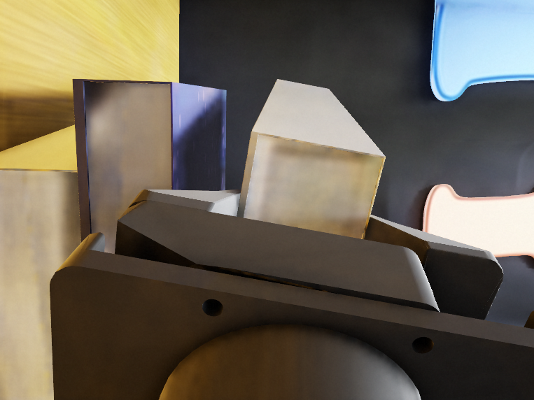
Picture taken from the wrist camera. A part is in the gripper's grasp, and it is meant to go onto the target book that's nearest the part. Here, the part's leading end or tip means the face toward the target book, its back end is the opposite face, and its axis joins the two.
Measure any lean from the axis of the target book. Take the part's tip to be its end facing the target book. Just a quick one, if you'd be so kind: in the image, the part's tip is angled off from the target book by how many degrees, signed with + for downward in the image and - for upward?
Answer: -9.3°

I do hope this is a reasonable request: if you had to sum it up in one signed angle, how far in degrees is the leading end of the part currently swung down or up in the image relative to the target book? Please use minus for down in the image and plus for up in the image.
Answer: +9.3°

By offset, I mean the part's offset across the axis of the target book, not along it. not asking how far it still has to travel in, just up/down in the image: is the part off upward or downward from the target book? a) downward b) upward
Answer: b

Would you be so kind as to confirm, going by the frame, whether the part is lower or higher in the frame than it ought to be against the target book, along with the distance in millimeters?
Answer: Higher, 3 mm

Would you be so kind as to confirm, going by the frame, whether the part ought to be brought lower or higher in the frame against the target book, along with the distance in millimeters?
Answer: Lower, 3 mm
